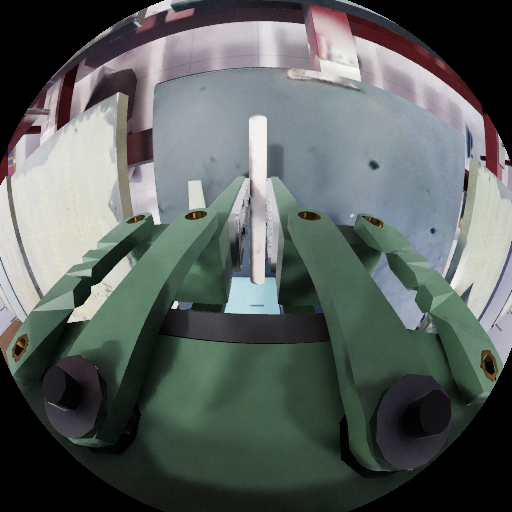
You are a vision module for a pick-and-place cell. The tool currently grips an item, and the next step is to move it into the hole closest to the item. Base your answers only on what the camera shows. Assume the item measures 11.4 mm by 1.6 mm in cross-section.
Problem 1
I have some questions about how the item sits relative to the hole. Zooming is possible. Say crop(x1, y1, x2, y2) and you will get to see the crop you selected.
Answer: crop(200, 230, 300, 330)
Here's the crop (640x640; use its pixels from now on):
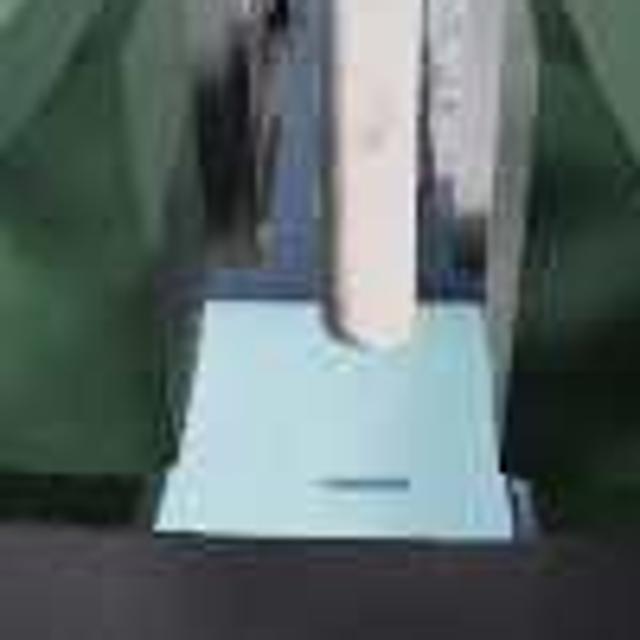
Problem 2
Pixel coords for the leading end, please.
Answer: [366, 347]
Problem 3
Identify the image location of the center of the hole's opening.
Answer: [362, 483]
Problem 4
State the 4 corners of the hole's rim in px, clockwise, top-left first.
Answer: [317, 476], [408, 477], [408, 490], [316, 489]
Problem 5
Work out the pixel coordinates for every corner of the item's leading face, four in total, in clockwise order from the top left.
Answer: [330, 340], [405, 348], [403, 355], [327, 347]
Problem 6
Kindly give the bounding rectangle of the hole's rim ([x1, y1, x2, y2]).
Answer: [316, 476, 408, 490]
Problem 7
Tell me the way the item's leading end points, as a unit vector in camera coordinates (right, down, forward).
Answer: [0.00, 0.90, 0.43]
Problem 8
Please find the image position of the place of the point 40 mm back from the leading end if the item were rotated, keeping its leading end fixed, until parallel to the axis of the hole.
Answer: [365, 43]
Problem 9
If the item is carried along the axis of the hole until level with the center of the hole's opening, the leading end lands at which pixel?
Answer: [367, 499]
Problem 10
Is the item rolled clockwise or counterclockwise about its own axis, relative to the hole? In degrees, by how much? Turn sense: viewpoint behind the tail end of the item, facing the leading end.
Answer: Hard to tell from this view: somewhere between 35.0° clockwise and 6.0° clockwise. I'd look again from closer, or from another side.
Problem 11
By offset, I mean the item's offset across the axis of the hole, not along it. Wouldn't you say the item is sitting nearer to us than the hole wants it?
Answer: Yes
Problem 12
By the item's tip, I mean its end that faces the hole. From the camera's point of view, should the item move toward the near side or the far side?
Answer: Toward the far side.
